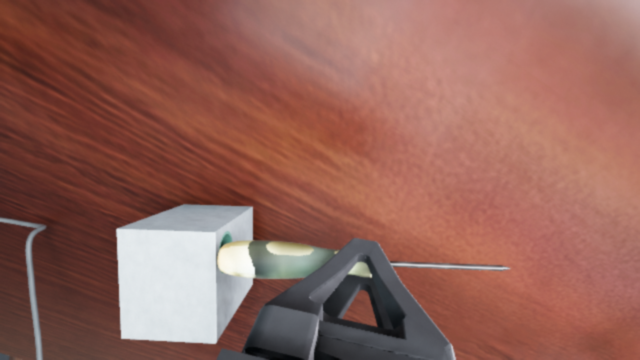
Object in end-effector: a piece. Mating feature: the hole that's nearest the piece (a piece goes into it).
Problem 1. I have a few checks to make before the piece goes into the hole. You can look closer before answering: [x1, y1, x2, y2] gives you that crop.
[140, 120, 350, 330]
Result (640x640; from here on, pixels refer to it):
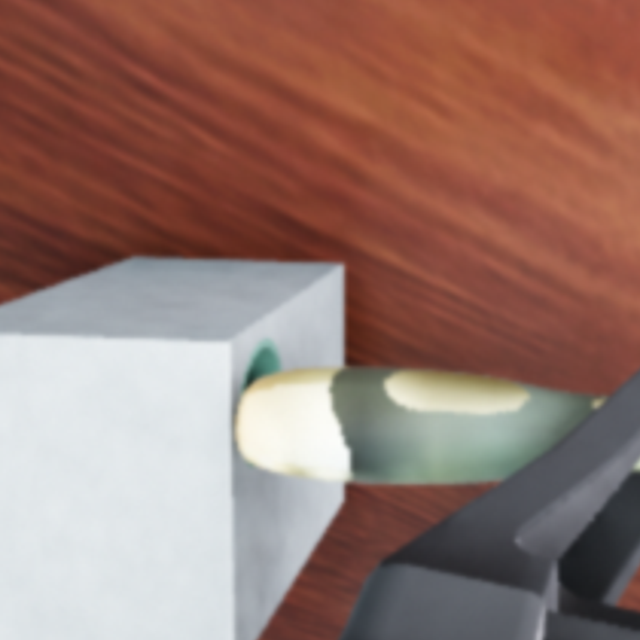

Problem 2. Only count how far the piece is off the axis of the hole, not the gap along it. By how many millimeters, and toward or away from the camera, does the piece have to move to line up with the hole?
12.8 mm away from the camera.

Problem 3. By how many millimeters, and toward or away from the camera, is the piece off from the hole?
12.8 mm toward the camera.
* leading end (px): (242, 419)
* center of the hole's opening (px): (261, 402)
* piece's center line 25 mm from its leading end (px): (377, 424)
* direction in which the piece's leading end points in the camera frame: [-1.00, -0.02, 0.04]
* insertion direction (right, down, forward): [-1.00, -0.03, 0.05]
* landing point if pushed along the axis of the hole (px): (236, 419)
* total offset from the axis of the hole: 13.3 mm
